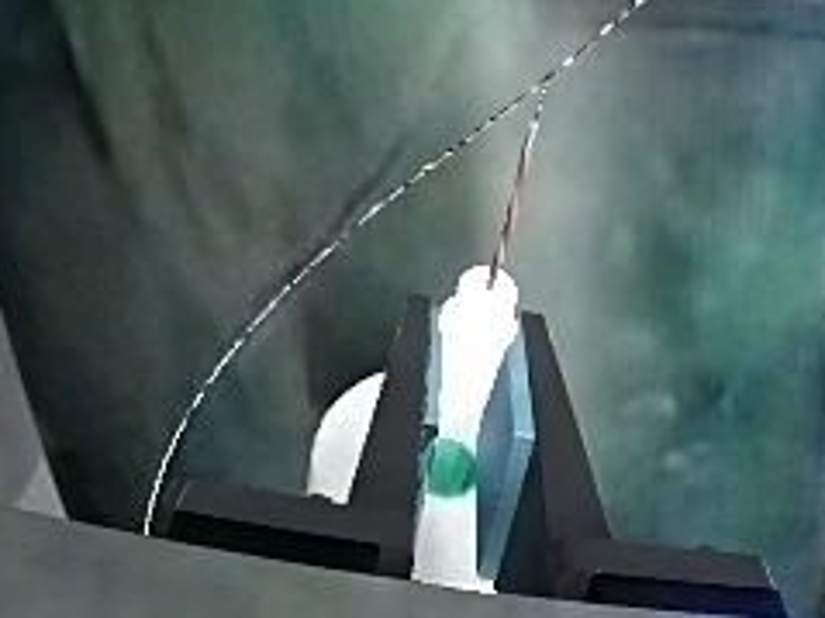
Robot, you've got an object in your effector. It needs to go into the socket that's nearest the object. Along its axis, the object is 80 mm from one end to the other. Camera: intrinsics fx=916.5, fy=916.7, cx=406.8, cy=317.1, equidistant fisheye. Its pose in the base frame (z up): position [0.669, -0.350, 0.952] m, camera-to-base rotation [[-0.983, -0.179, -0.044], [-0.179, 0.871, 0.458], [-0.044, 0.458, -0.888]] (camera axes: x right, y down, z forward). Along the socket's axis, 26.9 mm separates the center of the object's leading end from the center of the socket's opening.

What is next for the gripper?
Swing the object's rear end 9° farther from the camera, pivoting on its leading end. Move the object 2.7 mm right and 1.7 mm farther from the camera. Then push it straight in.
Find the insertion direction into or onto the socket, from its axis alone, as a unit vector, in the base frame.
[0.00, 0.94, -0.33]
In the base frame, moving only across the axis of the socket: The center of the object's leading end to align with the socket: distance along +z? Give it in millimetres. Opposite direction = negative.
-1.1
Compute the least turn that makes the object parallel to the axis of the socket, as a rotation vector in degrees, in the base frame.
[9, -1, -2]
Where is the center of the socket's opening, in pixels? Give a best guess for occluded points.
[446, 467]
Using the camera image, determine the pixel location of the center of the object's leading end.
[456, 394]
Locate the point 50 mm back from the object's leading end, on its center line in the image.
[505, 229]
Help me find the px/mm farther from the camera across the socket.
3.8
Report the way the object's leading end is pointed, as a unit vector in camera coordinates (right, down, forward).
[-0.10, 0.55, 0.83]
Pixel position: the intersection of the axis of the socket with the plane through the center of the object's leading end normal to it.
[472, 391]
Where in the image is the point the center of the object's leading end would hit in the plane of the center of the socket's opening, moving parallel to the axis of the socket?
[431, 470]
